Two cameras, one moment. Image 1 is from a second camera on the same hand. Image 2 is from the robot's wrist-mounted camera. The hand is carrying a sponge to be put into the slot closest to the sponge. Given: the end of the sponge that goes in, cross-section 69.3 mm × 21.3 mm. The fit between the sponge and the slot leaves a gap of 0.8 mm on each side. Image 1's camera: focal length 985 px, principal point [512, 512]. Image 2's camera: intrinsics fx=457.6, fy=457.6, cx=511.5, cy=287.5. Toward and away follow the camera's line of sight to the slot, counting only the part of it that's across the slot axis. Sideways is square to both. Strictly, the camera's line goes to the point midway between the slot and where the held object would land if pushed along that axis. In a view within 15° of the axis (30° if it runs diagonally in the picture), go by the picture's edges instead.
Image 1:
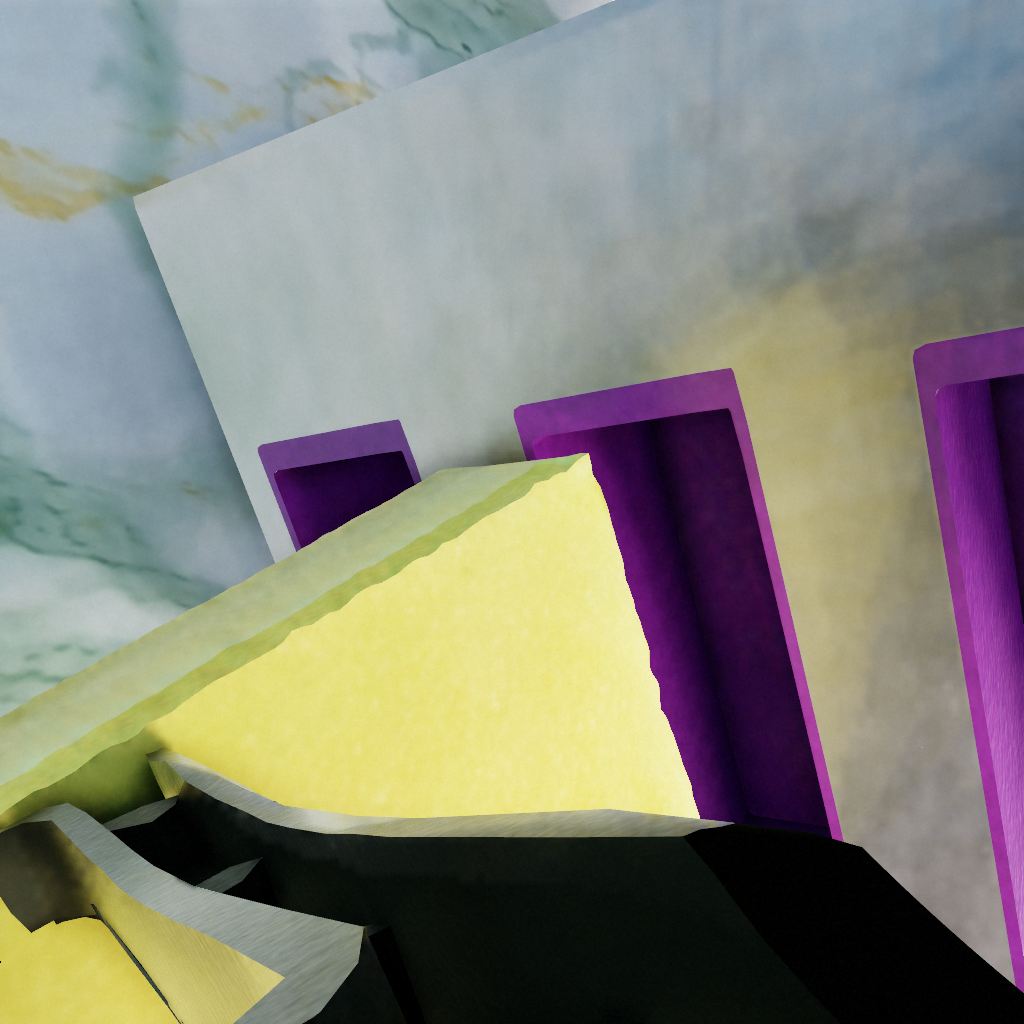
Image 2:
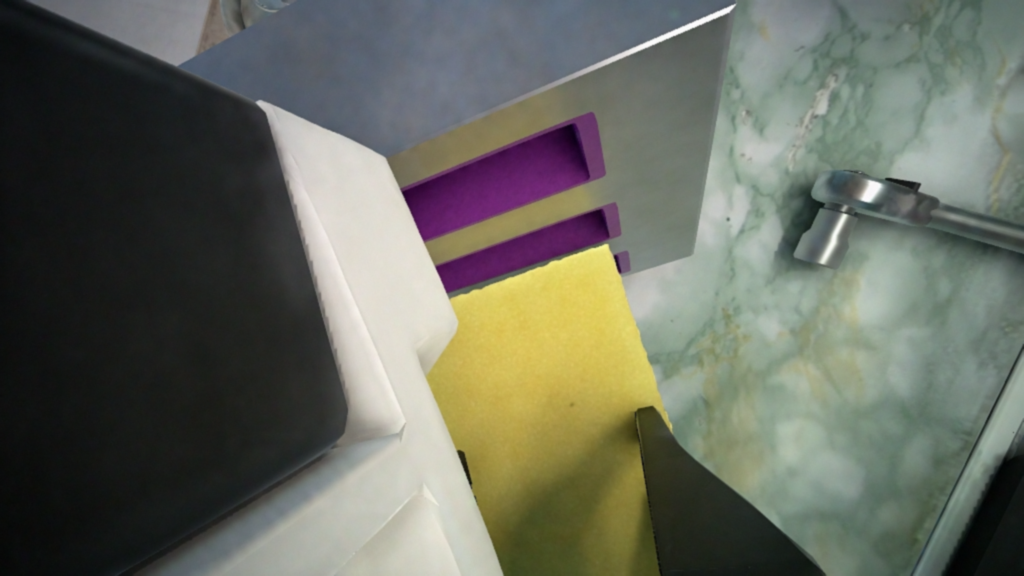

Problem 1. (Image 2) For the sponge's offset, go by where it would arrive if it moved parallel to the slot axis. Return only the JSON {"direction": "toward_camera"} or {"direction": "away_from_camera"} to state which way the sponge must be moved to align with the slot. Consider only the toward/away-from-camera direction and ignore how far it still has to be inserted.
{"direction": "toward_camera"}

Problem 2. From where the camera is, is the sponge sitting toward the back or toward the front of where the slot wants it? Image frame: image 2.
back

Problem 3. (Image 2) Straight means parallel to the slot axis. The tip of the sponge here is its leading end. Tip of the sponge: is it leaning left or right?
Left.

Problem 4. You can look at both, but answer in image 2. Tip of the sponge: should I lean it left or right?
Right.

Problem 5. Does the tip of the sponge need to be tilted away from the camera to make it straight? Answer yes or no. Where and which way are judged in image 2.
yes

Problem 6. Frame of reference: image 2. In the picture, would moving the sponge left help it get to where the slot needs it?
Yes

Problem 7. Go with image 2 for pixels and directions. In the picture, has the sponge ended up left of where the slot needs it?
No
